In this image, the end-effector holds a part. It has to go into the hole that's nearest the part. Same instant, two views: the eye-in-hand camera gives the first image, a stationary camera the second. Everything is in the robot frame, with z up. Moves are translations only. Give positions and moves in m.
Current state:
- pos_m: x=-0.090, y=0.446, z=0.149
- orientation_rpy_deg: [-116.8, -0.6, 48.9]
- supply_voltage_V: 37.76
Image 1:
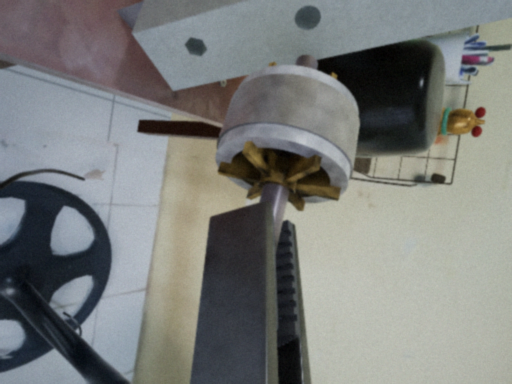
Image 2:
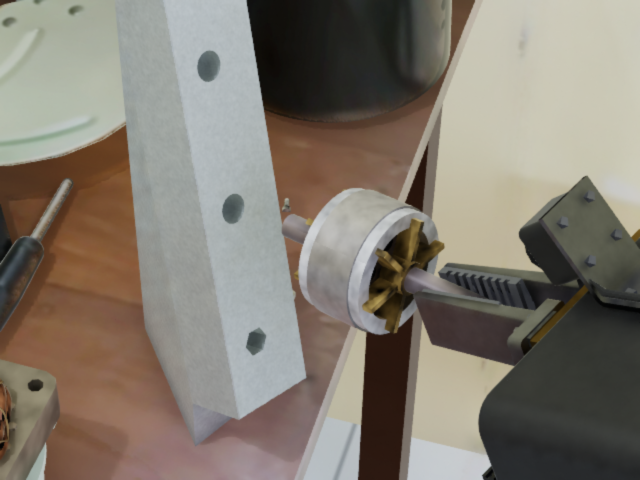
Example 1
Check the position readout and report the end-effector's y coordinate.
0.446 m
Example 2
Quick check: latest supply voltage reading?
37.76 V
